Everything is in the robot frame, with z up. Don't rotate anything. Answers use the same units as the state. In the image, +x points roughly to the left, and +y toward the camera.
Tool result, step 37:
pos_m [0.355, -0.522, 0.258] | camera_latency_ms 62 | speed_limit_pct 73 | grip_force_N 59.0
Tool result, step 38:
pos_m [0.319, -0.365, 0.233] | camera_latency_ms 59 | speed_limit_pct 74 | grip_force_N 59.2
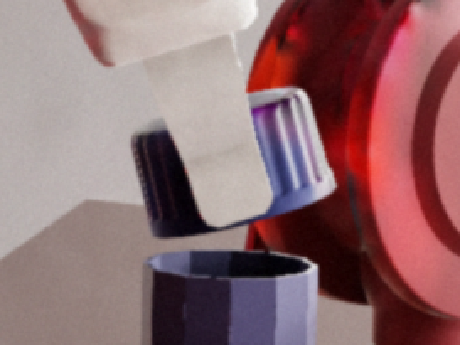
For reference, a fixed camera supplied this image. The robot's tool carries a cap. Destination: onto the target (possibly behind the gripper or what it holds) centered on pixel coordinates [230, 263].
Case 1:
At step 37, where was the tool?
[0.355, -0.522, 0.258]
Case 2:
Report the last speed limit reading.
74%
